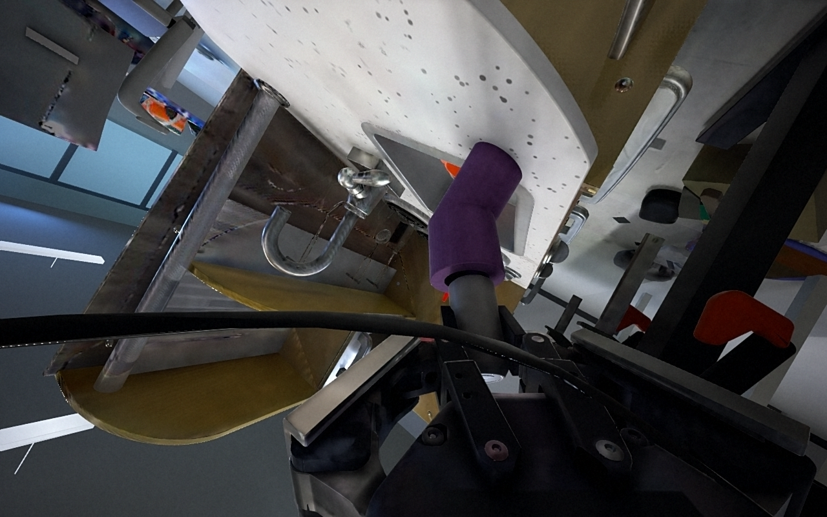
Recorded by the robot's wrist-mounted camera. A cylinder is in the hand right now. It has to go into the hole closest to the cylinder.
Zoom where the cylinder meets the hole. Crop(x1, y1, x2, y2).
crop(380, 240, 560, 420)
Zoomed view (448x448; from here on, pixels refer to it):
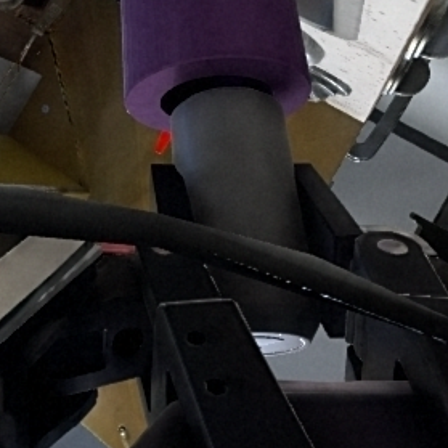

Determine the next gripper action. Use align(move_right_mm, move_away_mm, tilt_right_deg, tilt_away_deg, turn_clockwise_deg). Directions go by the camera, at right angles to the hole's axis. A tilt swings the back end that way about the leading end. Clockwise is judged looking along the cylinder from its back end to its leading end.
align(-1.9, 1.8, 0, 6, 0)

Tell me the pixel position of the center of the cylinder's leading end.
[225, 111]

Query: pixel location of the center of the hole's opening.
[216, 100]

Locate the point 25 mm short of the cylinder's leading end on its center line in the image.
[237, 207]

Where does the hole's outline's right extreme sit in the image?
[274, 95]

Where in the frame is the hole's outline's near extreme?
[213, 76]

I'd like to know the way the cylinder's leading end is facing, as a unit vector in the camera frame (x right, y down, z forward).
[0.01, -0.81, 0.58]

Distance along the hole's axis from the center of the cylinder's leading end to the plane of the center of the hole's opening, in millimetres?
4.0 mm

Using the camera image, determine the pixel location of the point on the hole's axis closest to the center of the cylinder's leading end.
[218, 115]

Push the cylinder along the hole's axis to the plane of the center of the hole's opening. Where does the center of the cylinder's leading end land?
[223, 97]
